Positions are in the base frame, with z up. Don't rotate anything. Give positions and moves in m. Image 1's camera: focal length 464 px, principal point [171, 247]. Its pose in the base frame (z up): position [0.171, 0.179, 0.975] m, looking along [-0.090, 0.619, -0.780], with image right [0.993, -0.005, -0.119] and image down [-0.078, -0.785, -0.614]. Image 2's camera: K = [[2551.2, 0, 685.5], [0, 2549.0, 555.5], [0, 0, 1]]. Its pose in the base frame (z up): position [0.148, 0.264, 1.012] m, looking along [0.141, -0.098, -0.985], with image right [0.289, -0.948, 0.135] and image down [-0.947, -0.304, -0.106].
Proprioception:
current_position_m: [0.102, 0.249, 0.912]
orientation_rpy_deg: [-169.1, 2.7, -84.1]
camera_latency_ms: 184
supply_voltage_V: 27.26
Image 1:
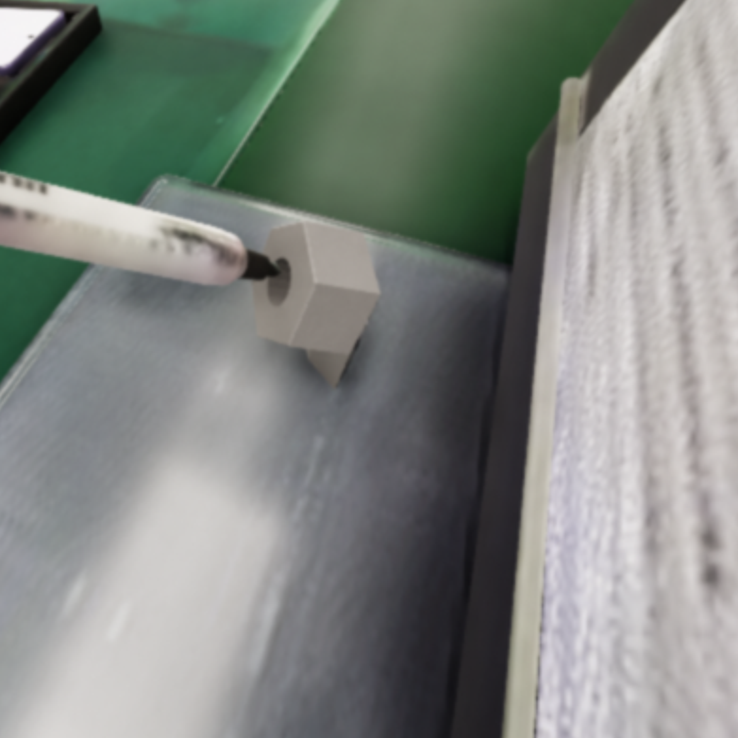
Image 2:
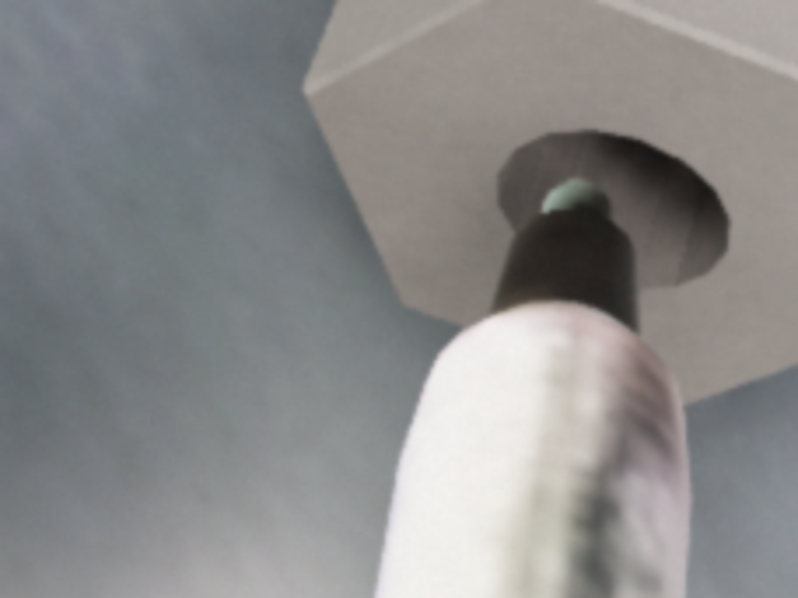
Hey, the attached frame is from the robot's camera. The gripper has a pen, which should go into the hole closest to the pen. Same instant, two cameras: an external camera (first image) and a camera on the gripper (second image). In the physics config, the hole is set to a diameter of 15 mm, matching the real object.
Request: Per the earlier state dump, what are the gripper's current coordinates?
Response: [0.102, 0.249, 0.912]
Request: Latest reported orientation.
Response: [-169.1, 2.7, -84.1]
